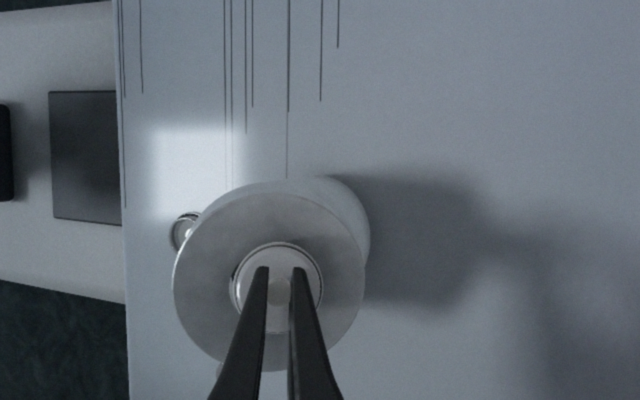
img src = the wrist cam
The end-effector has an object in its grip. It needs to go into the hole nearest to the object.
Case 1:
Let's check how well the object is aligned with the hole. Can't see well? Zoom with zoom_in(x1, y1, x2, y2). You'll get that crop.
zoom_in(160, 170, 380, 390)
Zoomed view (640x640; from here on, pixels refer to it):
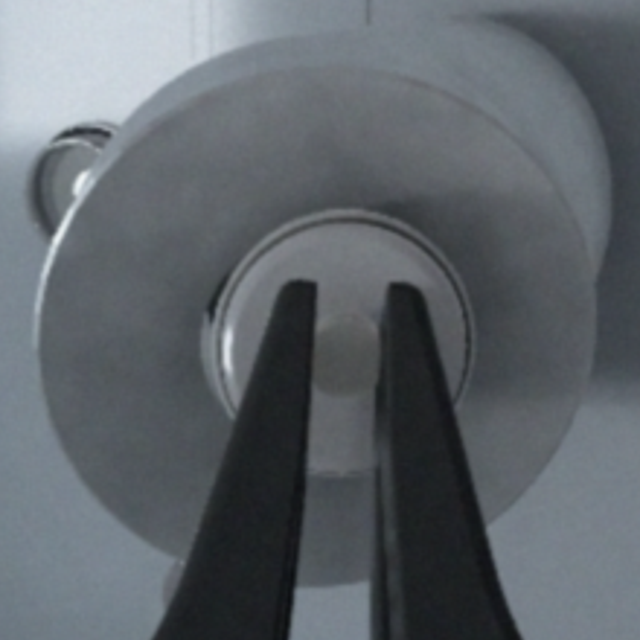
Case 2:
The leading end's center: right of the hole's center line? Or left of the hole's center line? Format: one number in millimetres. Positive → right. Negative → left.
2.2
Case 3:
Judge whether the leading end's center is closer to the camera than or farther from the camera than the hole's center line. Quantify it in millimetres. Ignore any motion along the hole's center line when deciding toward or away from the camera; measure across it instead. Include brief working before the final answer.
Leading end at [344, 336], hole at [326, 341]
Gap along the axis ≈ 7.7 mm
Pushed straight in, it lands at [340, 310]
Its miss has a component of 28.3 px closer to the camera
Scale that way ≈ 7.54 px/mm
Offset = 28.3 / 7.54 = 3.8 mm
Answer: 3.8 mm closer
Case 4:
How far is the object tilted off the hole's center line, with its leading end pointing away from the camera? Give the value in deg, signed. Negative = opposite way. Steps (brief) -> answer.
If it were straight, the object would be seen about 25° from end-on
It's seen about 8° from end-on
Its rear end leans 25 - 8 = 17° closer to the camera, so its leading end points farther from the camera
Answer: 17
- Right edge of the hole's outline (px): [446, 323]
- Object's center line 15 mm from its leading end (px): [345, 357]
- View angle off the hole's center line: 25 deg
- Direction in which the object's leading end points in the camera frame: [-0.11, 0.07, 0.99]
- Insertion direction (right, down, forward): [-0.16, -0.21, 0.96]
